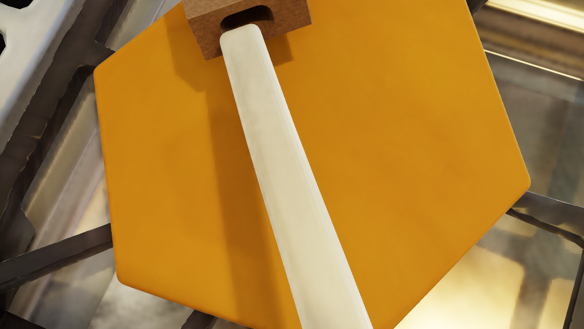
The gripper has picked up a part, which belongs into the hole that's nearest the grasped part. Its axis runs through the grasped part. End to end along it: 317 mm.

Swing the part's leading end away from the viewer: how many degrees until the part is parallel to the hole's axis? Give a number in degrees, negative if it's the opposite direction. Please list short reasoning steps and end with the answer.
If it were straight, the part would be seen about 45° from end-on
It's seen about 34° from end-on
Its rear end leans 45 - 34 = 11° toward the viewer, so its leading end points away from the viewer
Answer: -11

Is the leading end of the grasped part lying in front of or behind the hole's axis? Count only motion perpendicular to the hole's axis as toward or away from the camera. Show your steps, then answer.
Leading end at [239, 33], hole at [247, 23]
Gap along the axis ≈ 5.5 mm
Pushed straight in, it lands at [235, 23]
Its miss has a component of 4.4 px toward the viewer
Scale that way ≈ 2.04 px/mm
Offset = 4.4 / 2.04 = 2.2 mm
Answer: in front

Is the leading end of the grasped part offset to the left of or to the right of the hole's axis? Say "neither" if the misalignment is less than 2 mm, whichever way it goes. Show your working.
Leading end at [239, 33], hole at [247, 23]
Gap along the axis ≈ 5.5 mm
Pushed straight in, it lands at [235, 23]
Its miss has a component of 11.2 px to the left
Scale that way ≈ 2.76 px/mm
Offset = 11.2 / 2.76 = 4.1 mm
Answer: left

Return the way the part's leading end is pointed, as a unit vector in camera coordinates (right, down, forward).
[-0.23, -0.68, 0.69]

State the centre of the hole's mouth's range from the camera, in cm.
25.0 cm

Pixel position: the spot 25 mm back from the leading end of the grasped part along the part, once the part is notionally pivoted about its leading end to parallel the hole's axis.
[256, 84]

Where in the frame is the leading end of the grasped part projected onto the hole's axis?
[251, 34]
